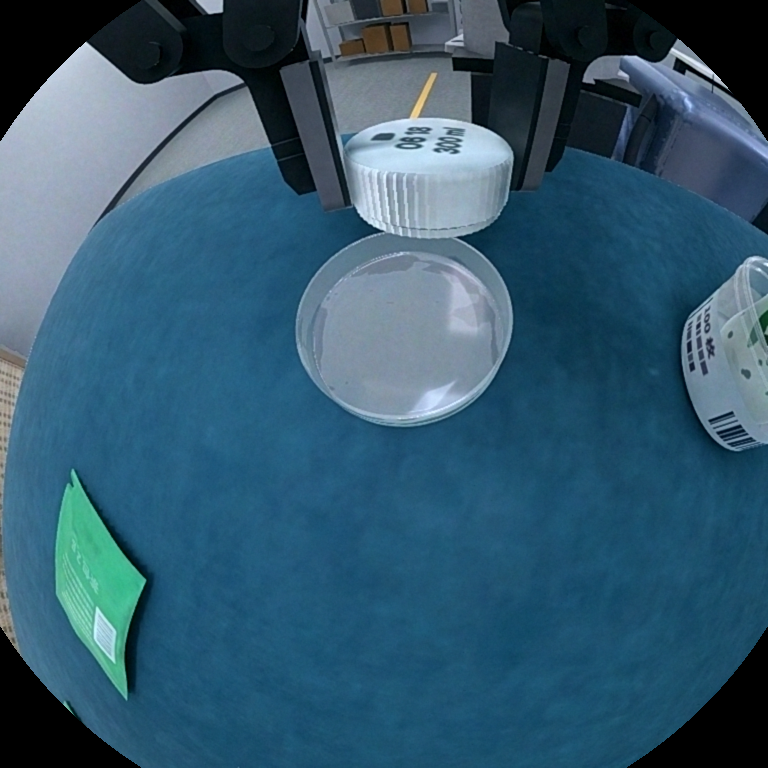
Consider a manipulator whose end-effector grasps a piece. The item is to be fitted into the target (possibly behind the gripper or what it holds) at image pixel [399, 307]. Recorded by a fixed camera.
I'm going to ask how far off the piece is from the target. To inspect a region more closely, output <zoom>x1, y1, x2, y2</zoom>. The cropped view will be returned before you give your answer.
<zoom>240, 90, 690, 540</zoom>
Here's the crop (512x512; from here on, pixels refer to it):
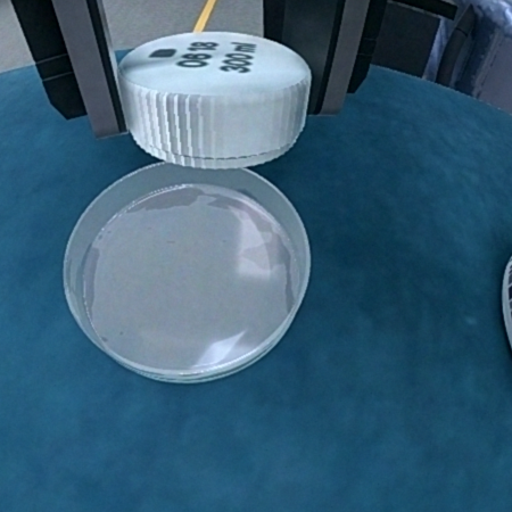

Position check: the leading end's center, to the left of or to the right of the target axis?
Right

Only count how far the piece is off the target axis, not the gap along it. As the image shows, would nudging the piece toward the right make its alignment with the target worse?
Yes

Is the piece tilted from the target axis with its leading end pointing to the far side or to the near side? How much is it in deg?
7 degrees to the near side

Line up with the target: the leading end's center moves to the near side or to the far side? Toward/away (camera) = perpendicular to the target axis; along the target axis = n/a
Near side

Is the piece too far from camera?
Yes

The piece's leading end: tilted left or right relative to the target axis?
Left

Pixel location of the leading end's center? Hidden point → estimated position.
(214, 121)

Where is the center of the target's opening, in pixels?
(181, 247)

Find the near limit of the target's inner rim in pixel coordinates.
(191, 370)

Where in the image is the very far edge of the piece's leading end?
(204, 87)

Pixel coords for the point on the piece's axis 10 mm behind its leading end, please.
(213, 84)

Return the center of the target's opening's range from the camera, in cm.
8.4 cm

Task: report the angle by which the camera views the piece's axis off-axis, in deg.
59

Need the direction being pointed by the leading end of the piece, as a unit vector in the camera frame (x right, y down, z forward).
[0.11, 0.43, 0.90]

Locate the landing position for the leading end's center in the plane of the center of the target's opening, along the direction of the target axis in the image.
(218, 167)
